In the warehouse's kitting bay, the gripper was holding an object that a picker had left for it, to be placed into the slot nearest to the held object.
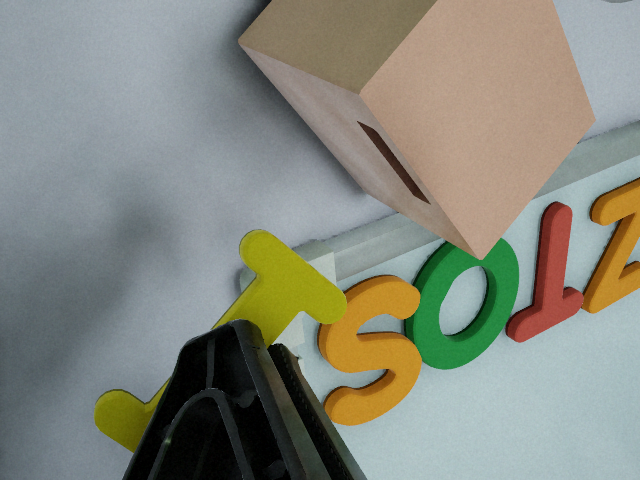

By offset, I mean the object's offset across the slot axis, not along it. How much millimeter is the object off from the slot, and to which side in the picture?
1 mm to the left
